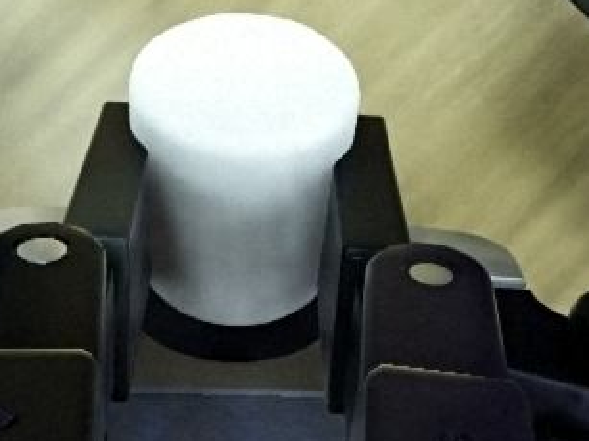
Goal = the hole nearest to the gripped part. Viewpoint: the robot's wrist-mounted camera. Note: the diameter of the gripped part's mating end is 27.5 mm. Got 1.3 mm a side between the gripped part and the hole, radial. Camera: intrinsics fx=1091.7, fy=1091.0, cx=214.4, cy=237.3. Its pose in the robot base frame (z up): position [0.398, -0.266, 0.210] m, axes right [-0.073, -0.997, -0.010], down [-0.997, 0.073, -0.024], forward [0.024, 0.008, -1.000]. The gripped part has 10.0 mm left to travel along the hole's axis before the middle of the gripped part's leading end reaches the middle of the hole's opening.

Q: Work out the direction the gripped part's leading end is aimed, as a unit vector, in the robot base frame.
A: [-0.69, 0.08, -0.72]

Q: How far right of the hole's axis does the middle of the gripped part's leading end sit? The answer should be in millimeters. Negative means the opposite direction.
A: 0.2

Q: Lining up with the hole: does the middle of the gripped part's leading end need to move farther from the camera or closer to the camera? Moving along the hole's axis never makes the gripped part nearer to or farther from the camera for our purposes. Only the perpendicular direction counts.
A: Farther

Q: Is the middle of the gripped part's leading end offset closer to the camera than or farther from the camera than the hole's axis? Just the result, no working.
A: Closer

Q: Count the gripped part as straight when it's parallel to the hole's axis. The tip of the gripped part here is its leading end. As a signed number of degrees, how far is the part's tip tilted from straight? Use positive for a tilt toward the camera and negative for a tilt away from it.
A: -16°

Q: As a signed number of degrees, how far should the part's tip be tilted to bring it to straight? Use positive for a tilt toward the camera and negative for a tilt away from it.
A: +16°

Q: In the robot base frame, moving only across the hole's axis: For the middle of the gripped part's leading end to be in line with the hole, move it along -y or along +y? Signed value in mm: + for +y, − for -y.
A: -0.1

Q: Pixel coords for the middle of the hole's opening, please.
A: (231, 303)

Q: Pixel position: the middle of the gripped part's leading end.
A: (234, 260)

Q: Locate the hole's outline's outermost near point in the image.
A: (228, 362)

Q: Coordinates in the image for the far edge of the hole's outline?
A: (233, 254)

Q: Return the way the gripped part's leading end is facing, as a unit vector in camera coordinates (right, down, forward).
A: [-0.02, 0.71, 0.70]

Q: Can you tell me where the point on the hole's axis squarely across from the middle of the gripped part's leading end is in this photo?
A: (234, 244)

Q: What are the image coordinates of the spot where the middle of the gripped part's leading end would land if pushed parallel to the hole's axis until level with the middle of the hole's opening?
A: (231, 320)

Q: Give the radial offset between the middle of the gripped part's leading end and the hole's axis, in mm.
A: 4.6
